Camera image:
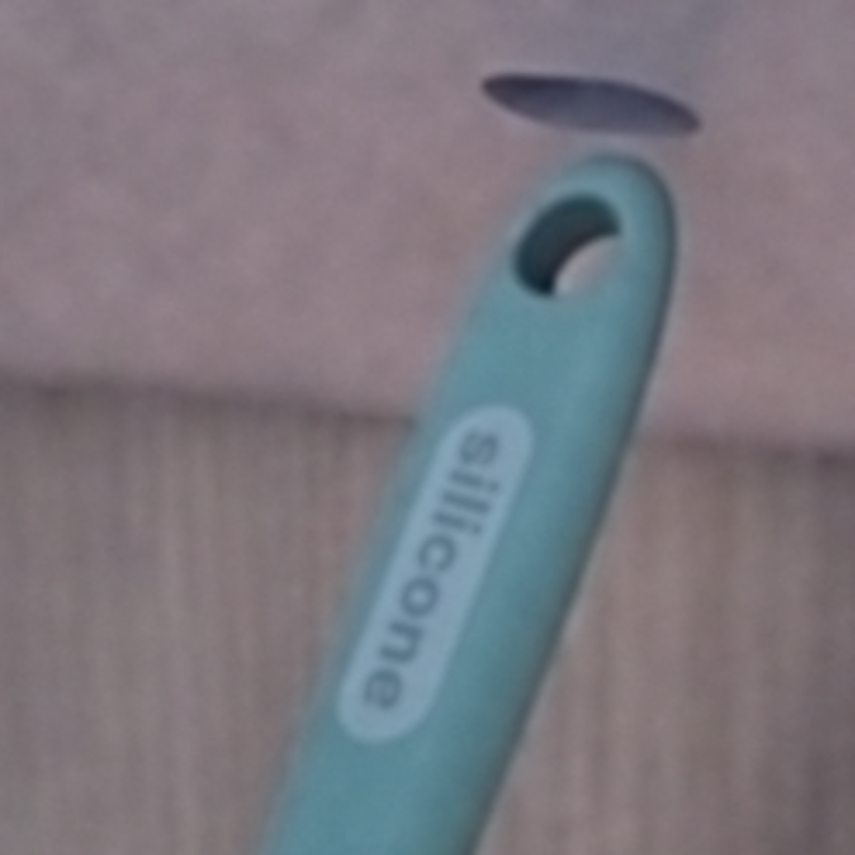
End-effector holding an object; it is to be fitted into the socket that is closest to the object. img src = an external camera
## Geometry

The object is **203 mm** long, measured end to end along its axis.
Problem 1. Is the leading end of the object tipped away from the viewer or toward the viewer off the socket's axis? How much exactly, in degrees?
Away, 4°
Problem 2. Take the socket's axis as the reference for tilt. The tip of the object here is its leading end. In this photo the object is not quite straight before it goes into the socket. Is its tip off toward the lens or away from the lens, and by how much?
Away from the lens, 4°
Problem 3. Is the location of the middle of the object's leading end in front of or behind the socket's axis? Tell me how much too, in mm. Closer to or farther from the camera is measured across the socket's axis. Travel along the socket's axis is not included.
Behind, 1.1 mm
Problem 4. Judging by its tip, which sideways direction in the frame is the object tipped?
Right
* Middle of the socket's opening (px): (591, 105)
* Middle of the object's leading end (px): (626, 160)
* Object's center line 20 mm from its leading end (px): (525, 430)
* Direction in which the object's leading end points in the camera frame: [0.32, -0.86, 0.40]
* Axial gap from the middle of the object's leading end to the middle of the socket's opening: 2.6 mm
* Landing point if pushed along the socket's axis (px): (636, 124)
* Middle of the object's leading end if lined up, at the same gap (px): (580, 141)
